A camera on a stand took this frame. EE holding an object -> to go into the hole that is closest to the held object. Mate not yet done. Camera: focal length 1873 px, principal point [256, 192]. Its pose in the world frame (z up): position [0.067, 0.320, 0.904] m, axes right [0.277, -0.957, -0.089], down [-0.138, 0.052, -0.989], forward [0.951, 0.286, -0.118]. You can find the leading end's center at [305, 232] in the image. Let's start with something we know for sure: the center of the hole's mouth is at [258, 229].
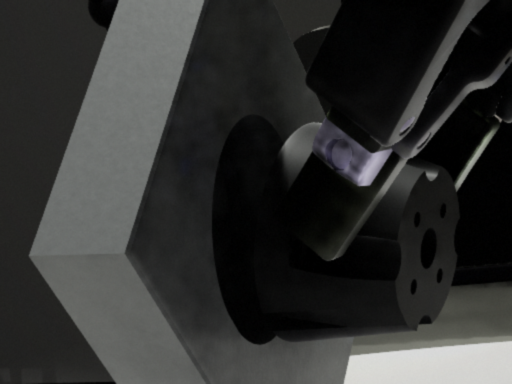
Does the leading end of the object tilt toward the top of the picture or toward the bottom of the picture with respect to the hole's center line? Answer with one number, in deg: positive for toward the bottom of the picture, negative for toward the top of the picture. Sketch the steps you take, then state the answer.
Leading end at [305, 232]
30 mm back along its center line: [402, 244]
If it were straight, that would be at [406, 229]
The difference has a component of 15.5 px toward the bottom of the picture
At about 3.6 px/mm, that's 15.5 / 3.6 = 4.3 mm
Its rear end leans asin(4.3 / 30) = 8° that way, so its leading end points toward the top of the picture
So: -8

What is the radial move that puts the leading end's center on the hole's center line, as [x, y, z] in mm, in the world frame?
[-11.3, 1.2, 3.0]

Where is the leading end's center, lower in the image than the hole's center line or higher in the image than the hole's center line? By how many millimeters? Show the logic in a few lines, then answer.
Leading end at [305, 232], hole at [258, 229]
Gap along the axis ≈ 9.6 mm
Pushed straight in, it lands at [274, 233]
Its miss has a component of 4.5 px toward the bottom of the picture
Scale that way ≈ 3.52 px/mm
Offset = 4.5 / 3.52 = 1.3 mm
So: 1.3 mm lower

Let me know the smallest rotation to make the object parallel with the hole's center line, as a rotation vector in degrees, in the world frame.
[-7, 1, 6]

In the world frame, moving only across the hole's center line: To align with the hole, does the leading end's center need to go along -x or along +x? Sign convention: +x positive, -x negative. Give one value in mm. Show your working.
Move toward the bottom of the picture ≈ -1.3 mm, along [-0.15, 0.02, -0.99]
Move to the far side ≈ -11.7 mm, along [0.98, -0.10, -0.15]
x: -1.3 × -0.15 + -11.7 × 0.98 = -11.3 mm
So: -11.3

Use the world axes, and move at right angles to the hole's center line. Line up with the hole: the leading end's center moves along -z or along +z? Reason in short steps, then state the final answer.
Move toward the bottom of the picture ≈ -1.3 mm, along [-0.15, 0.02, -0.99]
Move to the far side ≈ -11.7 mm, along [0.98, -0.10, -0.15]
z: -1.3 × -0.99 + -11.7 × -0.15 = 3.0 mm
So: +z

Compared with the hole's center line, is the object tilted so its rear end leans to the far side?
No

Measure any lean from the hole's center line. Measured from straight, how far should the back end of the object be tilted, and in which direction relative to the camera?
5°, away from the camera

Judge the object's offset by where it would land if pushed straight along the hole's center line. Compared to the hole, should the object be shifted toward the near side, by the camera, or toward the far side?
Toward the near side, 11.7 mm.

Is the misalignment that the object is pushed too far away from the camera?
Yes
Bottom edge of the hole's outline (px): [262, 344]
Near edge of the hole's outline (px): [211, 230]
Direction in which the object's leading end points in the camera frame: [-0.88, -0.11, 0.46]
